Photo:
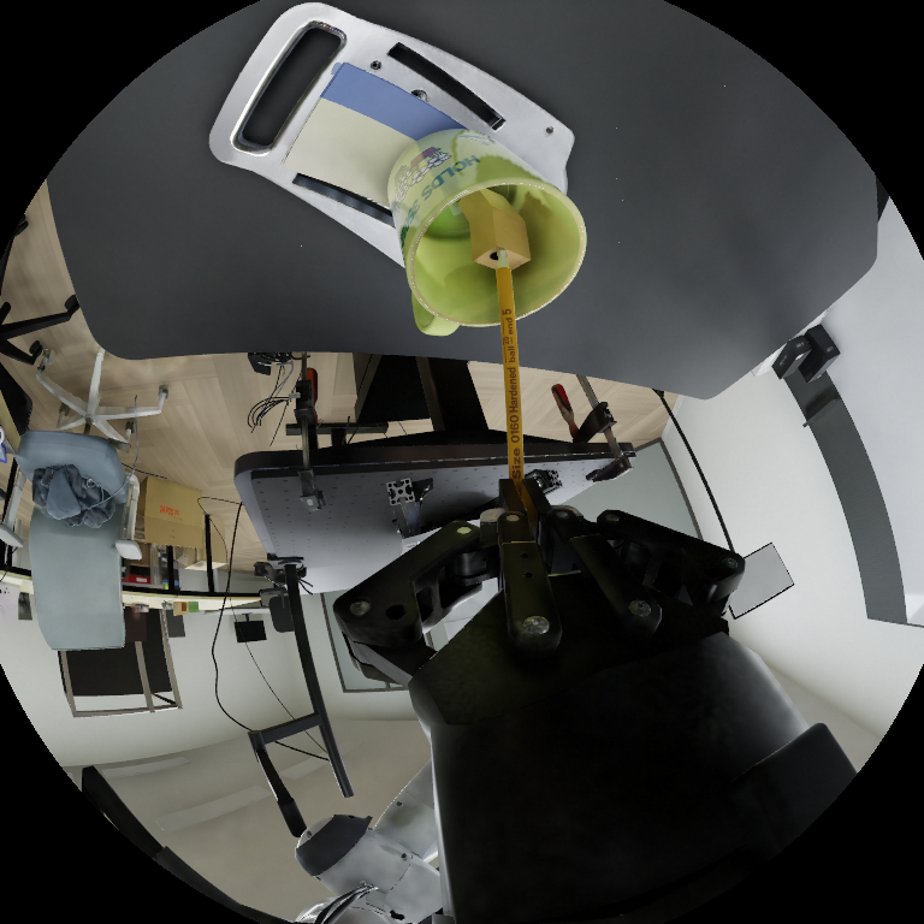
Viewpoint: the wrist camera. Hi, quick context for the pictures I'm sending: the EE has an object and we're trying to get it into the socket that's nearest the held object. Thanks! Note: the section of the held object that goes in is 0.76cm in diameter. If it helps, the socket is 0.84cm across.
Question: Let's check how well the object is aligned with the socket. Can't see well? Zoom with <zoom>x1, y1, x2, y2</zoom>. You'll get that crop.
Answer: <zoom>440, 180, 570, 310</zoom>
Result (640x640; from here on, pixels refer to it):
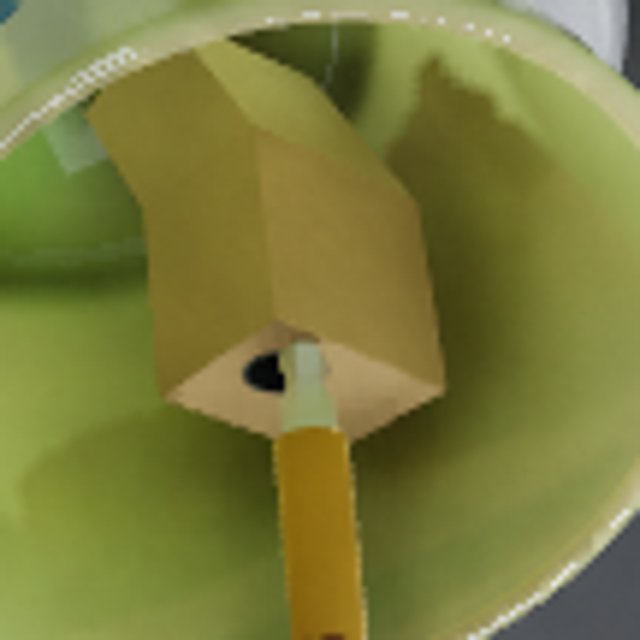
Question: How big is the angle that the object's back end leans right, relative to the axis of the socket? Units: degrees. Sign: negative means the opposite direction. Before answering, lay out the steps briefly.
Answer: Leading end at x=301, y=347
30 mm back along its center line: x=326, y=605
If it were straight, that would be at x=327, y=594
The difference has a component of 2.1 px left
At about 10.04 px/mm, that's 2.1 / 10.04 = 0.2 mm
Its back end leans asin(0.2 / 30) = 0° that way
=> 0
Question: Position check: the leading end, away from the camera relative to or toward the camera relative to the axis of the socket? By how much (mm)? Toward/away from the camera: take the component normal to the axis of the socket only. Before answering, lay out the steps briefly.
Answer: Leading end at x=301, y=347, socket at x=285, y=372
Gap along the axis ≈ 1.9 mm
Pushed straight in, it lands at x=300, y=333
Its miss has a component of 37.5 px toward the camera
Scale that way ≈ 4.84 px/mm
Offset = 37.5 / 4.84 = 7.7 mm
=> toward, 7.7 mm
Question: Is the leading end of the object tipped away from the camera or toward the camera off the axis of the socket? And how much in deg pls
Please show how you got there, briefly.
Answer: If it were straight, the object would be seen about 57° from end-on
It's seen about 62° from end-on
Its back end leans 62 - 57 = 5° away from the camera, so its leading end points toward the camera
=> toward, 5 degrees
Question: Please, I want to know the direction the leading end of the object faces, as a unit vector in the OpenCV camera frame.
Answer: [-0.06, -0.99, -0.12]
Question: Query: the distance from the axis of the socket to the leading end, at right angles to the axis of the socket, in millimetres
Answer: 8.0 mm
